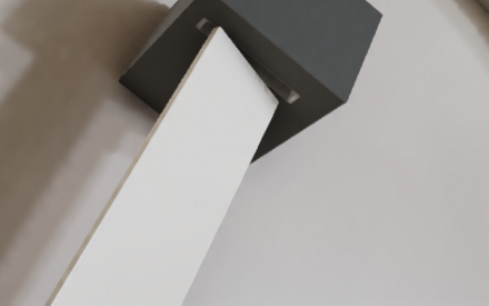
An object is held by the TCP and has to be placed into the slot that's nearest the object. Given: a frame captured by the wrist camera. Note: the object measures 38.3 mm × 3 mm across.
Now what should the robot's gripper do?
Turn the object 19° counterclockwise, as seen from its back end. Then slide it straight in.
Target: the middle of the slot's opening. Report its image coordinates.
(247, 61)
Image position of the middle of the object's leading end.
(247, 65)
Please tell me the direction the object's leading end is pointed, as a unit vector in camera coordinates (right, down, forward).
[0.42, -0.68, 0.61]
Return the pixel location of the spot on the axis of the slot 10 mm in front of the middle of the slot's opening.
(237, 79)
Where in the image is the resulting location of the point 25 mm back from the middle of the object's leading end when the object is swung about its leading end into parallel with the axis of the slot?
(220, 112)
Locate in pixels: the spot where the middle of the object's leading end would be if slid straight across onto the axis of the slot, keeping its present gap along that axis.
(246, 63)
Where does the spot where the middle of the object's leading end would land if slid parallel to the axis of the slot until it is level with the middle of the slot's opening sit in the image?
(248, 63)
